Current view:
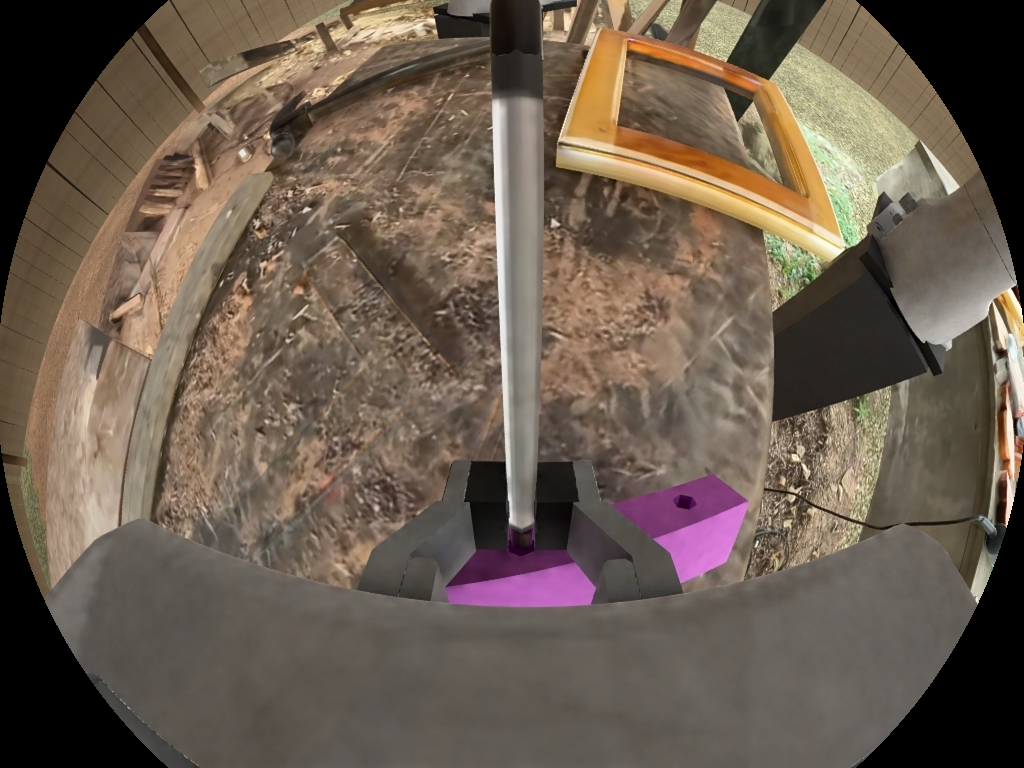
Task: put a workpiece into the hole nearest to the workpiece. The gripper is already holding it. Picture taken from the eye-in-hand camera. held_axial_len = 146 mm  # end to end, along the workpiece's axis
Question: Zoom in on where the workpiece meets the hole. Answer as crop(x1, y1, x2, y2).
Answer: crop(440, 420, 590, 570)
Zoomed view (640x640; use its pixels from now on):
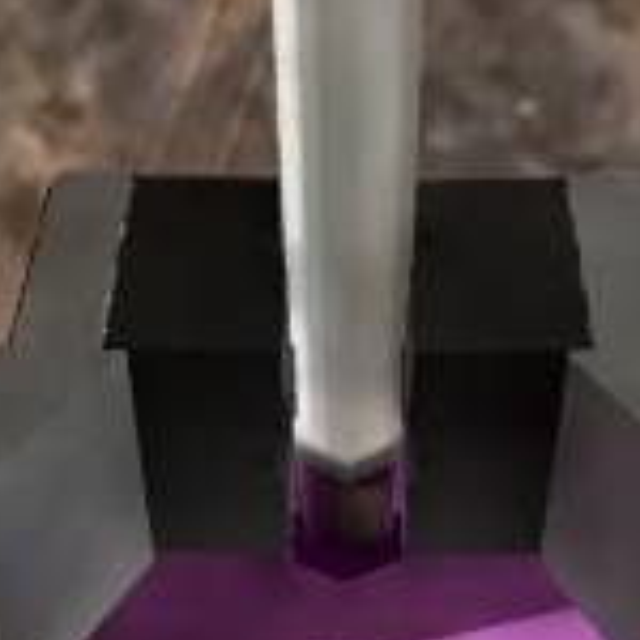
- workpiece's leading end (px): x=349, y=520
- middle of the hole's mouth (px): x=345, y=535
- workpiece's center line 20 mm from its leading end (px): x=349, y=376
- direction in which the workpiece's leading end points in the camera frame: [0.02, 0.81, 0.58]
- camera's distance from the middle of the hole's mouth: 11.9 cm
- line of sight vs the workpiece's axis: 29 deg
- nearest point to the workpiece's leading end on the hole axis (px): x=345, y=523
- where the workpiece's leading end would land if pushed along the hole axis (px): x=349, y=533
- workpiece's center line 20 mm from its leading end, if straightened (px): x=341, y=313

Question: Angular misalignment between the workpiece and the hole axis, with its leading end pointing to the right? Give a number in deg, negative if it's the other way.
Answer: -1

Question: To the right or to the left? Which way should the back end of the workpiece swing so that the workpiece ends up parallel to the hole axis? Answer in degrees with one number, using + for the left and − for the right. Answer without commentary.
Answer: 1

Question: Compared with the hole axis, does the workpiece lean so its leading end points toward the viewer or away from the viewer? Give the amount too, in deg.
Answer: away, 17 deg

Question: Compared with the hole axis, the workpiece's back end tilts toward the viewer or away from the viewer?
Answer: toward
